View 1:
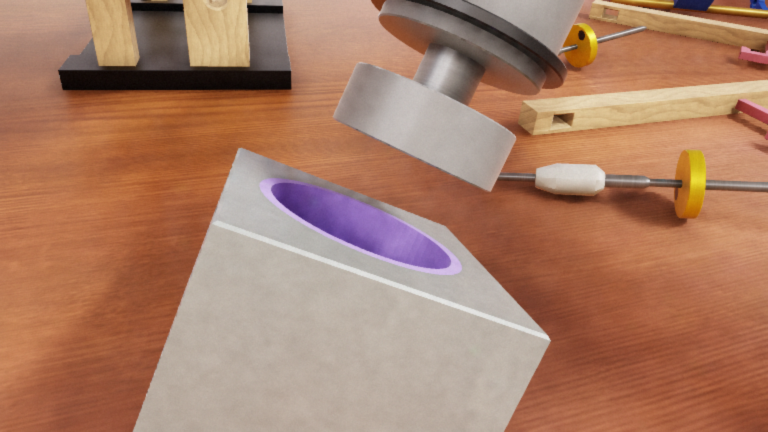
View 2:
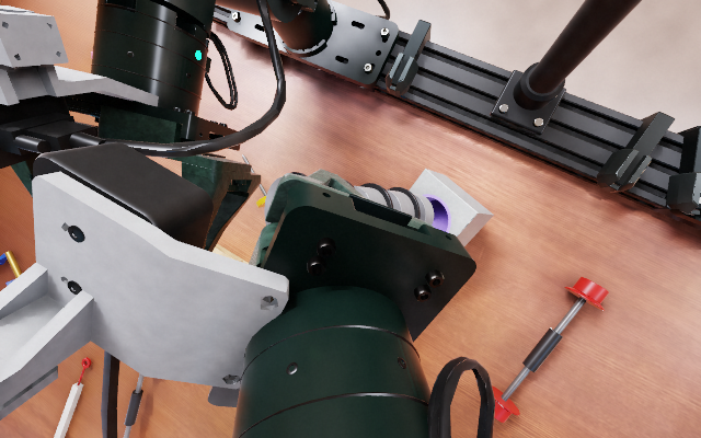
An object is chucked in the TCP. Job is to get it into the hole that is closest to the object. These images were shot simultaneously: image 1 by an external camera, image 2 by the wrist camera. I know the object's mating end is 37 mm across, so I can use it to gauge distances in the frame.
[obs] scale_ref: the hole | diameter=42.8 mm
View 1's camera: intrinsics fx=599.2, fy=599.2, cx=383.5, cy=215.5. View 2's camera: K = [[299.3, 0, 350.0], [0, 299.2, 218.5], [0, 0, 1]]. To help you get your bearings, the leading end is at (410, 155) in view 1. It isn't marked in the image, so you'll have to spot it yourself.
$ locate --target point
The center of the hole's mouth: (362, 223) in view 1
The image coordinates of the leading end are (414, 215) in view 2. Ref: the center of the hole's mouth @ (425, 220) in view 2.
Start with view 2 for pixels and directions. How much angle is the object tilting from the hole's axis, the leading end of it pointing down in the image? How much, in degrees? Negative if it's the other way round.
-1
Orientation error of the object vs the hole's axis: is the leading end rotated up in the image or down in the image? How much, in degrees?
1 deg up
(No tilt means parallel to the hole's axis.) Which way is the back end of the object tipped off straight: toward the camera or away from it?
The back end is tipped away from the camera.
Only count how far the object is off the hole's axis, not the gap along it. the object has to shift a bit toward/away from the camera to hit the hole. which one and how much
toward, 0.9 mm
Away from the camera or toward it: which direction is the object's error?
Away from the camera.
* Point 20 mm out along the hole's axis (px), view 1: (398, 139)
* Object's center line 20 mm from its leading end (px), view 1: (451, 68)
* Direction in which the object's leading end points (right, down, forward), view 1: [-0.43, 0.90, 0.12]
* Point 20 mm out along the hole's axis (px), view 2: (414, 220)
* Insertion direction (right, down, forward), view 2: [0.66, 0.03, 0.75]
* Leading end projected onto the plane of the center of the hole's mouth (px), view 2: (424, 216)
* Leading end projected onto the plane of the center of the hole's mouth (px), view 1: (377, 231)
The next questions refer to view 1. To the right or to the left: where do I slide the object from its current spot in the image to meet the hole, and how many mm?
To the left, 3.8 mm
